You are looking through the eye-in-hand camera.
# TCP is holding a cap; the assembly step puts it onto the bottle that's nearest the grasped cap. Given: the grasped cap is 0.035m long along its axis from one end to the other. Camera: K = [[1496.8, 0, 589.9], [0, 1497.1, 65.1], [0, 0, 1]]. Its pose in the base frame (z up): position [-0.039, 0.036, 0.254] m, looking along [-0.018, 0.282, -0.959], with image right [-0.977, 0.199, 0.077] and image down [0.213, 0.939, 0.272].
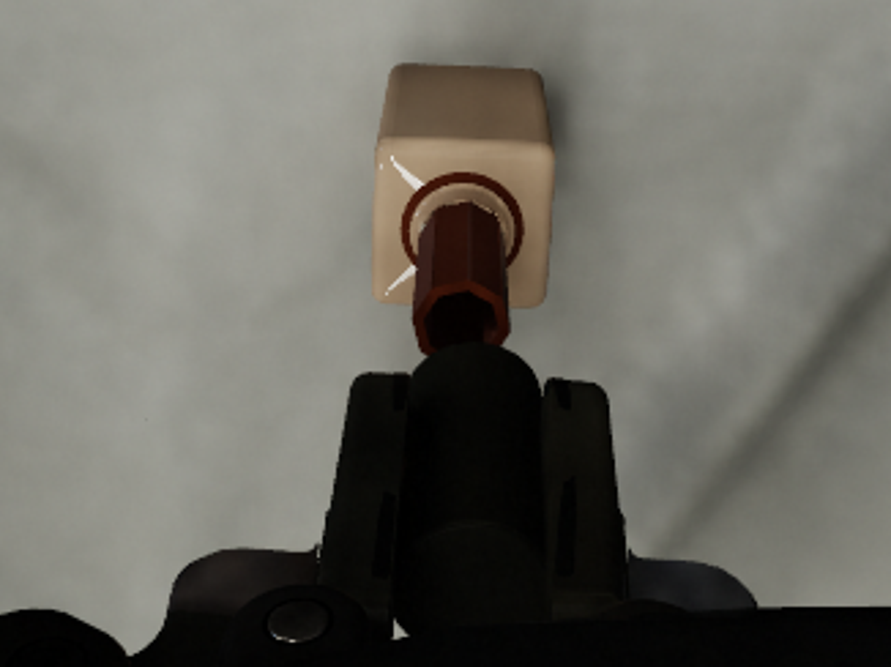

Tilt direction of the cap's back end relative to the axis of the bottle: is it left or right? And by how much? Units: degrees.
Left, 1 degree
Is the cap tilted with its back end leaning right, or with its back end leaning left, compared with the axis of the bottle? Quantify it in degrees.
Left, 1 degree
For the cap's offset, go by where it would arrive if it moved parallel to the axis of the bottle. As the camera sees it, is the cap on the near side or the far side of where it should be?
the far side
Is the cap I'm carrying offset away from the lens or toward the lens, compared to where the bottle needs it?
It's offset away from the lens.
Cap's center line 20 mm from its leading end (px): [471, 502]
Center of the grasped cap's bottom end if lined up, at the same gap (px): [460, 366]
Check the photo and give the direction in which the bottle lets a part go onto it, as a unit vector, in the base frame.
[0.00, 0.00, -1.00]
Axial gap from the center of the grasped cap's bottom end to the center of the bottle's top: 11.4 mm
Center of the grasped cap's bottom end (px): [473, 400]
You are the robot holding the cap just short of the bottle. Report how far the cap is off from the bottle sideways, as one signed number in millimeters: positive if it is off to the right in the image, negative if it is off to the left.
+1.5 mm
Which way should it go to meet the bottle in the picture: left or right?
Left
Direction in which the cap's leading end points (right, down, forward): [-0.07, -0.35, 0.94]
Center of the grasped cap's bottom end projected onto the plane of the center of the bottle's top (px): [472, 357]
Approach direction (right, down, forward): [-0.08, -0.27, 0.96]
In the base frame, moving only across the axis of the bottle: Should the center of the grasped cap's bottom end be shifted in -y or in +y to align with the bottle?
-y
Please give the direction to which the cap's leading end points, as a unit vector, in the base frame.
[-0.03, -0.07, -1.00]
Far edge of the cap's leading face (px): [472, 459]
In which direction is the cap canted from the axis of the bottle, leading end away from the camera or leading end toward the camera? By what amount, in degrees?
Toward, 4 degrees
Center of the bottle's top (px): [461, 325]
